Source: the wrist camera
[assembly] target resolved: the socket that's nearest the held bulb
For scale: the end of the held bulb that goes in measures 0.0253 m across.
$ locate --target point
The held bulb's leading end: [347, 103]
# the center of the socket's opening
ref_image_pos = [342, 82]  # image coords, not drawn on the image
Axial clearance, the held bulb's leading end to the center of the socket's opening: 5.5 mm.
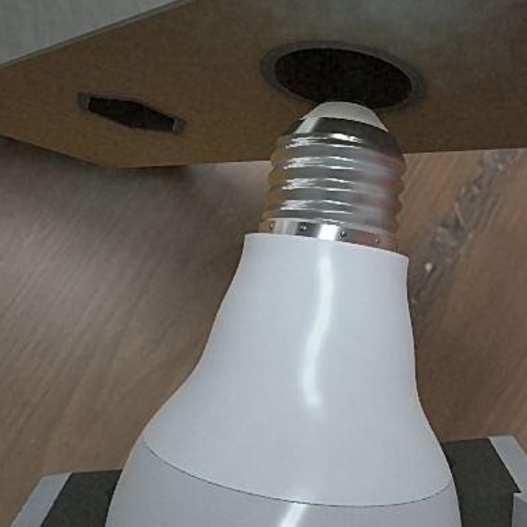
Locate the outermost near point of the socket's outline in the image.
[346, 49]

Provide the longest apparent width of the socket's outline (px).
141

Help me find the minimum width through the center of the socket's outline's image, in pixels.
58

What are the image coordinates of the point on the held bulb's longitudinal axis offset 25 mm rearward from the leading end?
[328, 234]

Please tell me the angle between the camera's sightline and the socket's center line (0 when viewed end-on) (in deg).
67.1

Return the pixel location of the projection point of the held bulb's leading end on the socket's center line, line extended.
[338, 109]

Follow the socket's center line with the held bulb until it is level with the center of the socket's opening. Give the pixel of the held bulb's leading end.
[351, 75]

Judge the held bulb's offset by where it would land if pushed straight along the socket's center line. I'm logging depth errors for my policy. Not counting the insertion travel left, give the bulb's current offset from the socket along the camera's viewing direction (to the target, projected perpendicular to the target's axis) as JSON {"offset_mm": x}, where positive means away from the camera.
{"offset_mm": -4.0}

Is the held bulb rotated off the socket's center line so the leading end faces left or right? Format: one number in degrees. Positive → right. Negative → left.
-0.4

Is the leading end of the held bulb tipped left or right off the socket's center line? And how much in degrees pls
0.4 degrees left

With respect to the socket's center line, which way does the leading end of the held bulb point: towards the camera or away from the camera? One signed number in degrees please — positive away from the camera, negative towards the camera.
0.3

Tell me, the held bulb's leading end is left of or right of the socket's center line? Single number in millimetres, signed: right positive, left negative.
1.6

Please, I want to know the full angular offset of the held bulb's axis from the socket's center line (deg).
0.5
